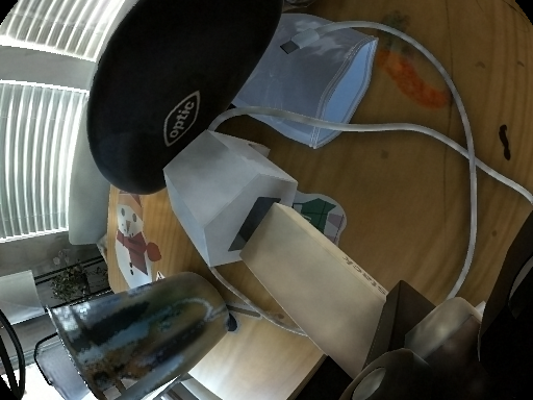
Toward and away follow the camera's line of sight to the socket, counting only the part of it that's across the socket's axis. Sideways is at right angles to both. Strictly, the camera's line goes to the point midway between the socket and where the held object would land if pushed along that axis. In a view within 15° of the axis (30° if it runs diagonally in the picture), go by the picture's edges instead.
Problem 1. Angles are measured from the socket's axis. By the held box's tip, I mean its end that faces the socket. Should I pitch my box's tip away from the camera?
No.

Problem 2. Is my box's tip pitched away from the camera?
Yes.

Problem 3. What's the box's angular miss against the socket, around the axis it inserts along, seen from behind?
7 degrees clockwise

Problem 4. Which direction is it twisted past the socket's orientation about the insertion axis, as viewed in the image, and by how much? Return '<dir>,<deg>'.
clockwise,7

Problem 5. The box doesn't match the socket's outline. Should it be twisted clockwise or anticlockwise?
anticlockwise

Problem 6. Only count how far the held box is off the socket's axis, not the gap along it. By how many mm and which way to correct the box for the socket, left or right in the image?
1.5 mm left

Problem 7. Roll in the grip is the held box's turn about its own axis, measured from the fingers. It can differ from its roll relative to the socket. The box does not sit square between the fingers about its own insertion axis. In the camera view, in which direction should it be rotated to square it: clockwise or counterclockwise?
Counterclockwise

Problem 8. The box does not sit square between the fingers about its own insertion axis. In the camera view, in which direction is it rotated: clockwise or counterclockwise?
Clockwise
